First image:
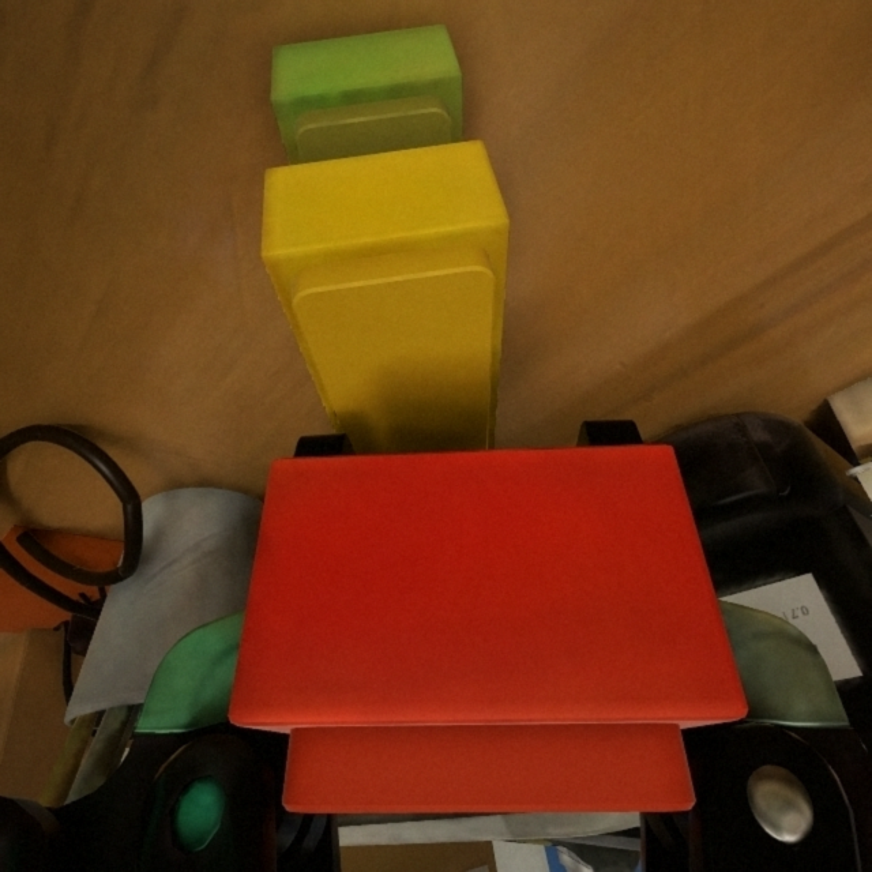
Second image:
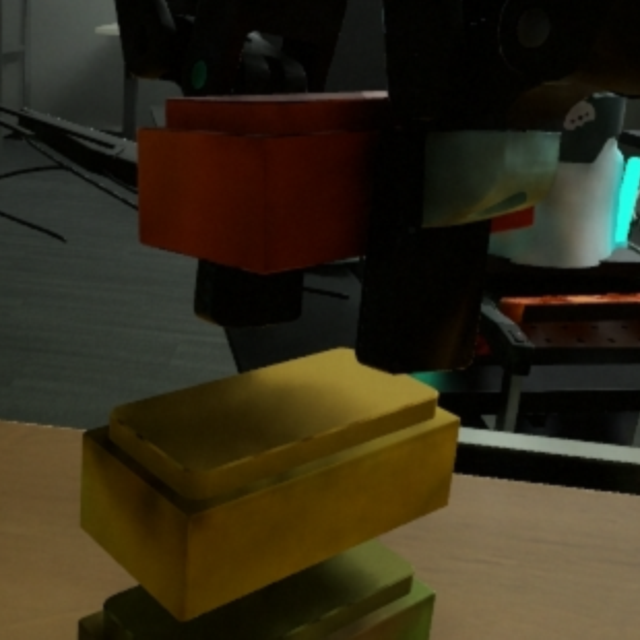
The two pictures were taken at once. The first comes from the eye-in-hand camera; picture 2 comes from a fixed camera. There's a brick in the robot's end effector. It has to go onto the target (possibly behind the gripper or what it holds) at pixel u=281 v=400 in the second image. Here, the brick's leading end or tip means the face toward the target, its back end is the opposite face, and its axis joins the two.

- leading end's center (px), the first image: (470, 570)
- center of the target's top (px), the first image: (413, 409)
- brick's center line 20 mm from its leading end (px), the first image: (477, 749)
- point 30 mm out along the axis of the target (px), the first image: (436, 582)
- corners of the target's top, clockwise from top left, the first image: (282, 292), (499, 262), (487, 475), (364, 494)
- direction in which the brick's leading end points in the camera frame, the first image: [-0.01, -0.85, 0.52]
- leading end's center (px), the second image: (344, 234)
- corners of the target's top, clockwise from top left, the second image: (100, 408), (346, 344), (447, 392), (192, 477)
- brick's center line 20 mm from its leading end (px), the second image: (346, 117)
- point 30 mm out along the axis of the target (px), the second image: (295, 239)
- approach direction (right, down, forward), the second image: [-0.07, 0.96, 0.28]
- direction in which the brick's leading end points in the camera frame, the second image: [0.01, 0.98, 0.18]
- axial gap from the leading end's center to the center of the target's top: 31.2 mm
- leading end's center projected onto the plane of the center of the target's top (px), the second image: (328, 401)
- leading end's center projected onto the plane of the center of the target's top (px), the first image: (438, 381)
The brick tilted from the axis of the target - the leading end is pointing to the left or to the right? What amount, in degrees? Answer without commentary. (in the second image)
right, 4.8°
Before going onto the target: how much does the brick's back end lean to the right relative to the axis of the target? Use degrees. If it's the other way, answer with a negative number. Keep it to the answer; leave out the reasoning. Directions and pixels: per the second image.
-4.8
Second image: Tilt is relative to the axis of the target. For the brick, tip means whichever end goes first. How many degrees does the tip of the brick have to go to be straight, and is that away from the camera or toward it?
5.4°, away from the camera
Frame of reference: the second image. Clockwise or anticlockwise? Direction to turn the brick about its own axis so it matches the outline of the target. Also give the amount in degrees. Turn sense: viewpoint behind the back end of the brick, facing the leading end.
clockwise, 0.1°
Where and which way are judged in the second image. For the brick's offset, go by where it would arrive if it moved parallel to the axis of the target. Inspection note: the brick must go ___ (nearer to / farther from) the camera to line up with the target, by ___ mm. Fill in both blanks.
Nearer to, 1.6 mm
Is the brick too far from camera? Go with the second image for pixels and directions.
Yes
